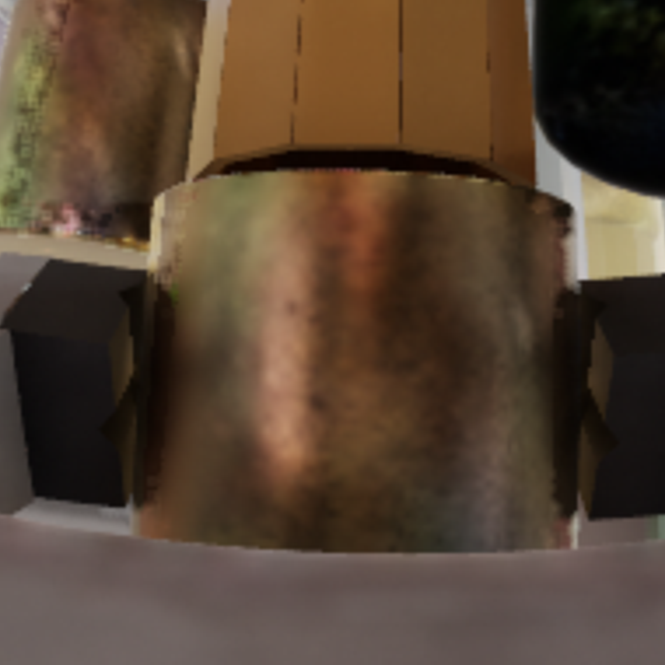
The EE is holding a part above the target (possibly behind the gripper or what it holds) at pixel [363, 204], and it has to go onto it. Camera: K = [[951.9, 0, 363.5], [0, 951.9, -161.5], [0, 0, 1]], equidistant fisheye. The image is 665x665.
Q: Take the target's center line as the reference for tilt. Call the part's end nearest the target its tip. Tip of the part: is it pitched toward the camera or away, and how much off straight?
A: Toward, 5°
